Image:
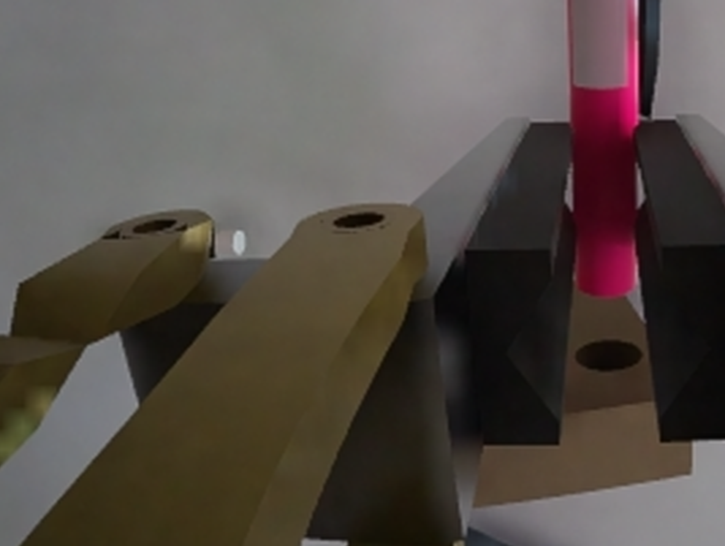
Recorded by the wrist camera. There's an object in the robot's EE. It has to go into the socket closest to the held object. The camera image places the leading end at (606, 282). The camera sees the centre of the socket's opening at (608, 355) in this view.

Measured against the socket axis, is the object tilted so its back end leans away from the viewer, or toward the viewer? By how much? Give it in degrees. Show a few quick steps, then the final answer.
If it were straight, the object would be seen about 68° from end-on
It's seen about 61° from end-on
Its back end leans 68 - 61 = 7° toward the viewer, so its leading end points away from the viewer
So: 7 deg toward
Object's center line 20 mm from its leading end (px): (604, 177)
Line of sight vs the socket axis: 63 deg
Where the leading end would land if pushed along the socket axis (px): (608, 351)
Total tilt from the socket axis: 7 deg
